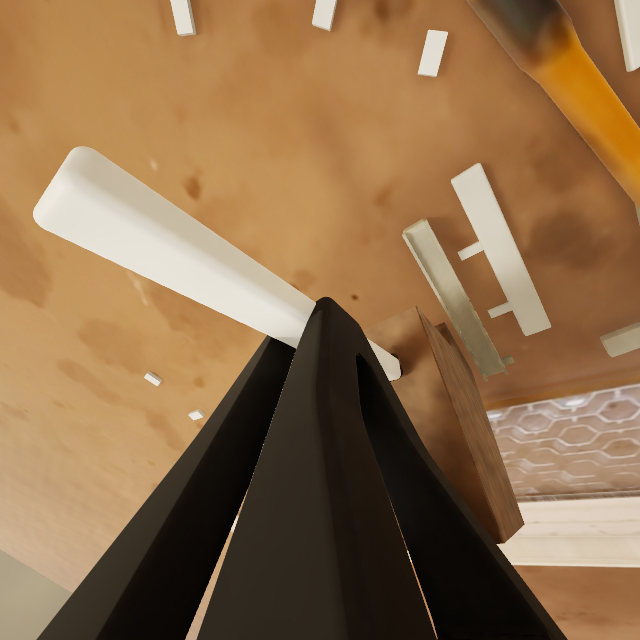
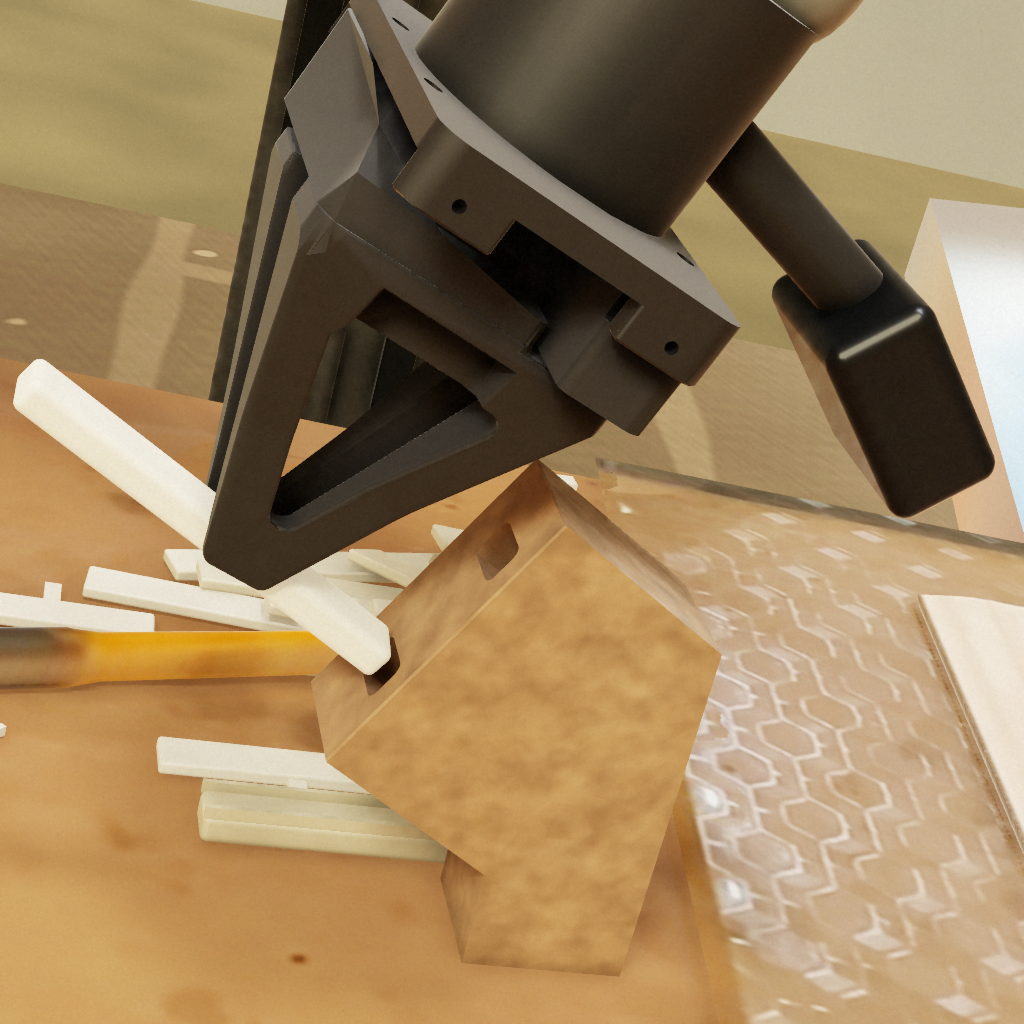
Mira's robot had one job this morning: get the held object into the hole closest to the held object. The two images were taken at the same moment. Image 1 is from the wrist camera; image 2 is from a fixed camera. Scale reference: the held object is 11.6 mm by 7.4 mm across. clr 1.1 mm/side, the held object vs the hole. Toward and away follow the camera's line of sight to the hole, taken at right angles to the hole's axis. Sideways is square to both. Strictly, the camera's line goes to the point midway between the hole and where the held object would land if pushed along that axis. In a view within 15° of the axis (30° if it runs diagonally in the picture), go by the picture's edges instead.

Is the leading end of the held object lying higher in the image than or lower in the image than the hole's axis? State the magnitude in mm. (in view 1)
0.0 mm

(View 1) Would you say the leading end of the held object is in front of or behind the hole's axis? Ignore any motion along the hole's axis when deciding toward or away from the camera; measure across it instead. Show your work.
View 1: leading end at [385, 372], hole at [382, 370]
View 2: leading end at [380, 653], hole at [381, 666]
Let g be the gap along the axis, d the offset away from view 1's camera, and s the offset downward in view 1
s ≈ 0.0 mm
In view 1 it looks -1.2 mm out along the axis: 0.5 g + 0.87 d = -1.2
In view 2 it looks 1.6 mm out along the axis: 0.9 g - 0.16 d - 0.4 s = 1.6
Solving: g = 1.4 mm, d = -2.2 mm
=> in front

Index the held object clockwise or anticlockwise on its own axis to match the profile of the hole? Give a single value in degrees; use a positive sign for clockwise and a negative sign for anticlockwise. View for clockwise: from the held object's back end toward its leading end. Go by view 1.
-6

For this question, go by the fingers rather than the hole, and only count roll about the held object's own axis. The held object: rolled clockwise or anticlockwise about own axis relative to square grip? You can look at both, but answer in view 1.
clockwise

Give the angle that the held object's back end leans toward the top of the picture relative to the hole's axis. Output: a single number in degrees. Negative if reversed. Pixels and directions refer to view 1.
-1

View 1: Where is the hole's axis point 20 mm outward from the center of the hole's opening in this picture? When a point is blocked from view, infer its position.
[353, 352]

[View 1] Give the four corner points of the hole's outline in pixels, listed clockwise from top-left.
[362, 364], [397, 351], [404, 376], [368, 389]

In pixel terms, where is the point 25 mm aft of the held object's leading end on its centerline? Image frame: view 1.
[346, 350]

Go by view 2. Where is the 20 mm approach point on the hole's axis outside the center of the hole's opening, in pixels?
[308, 611]

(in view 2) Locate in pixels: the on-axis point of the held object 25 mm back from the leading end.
[290, 584]

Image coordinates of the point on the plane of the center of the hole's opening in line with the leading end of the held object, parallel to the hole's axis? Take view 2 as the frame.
[385, 657]

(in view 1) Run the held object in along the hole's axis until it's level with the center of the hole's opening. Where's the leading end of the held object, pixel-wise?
[387, 373]

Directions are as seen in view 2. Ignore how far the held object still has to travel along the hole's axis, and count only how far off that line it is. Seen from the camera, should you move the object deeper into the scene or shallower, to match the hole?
Shallower

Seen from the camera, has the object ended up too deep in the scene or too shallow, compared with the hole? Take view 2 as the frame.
Too deep

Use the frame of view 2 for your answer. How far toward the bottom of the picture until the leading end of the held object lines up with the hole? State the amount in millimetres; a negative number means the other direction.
2.0

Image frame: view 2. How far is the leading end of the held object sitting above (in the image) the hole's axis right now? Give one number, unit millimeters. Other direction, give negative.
2.0
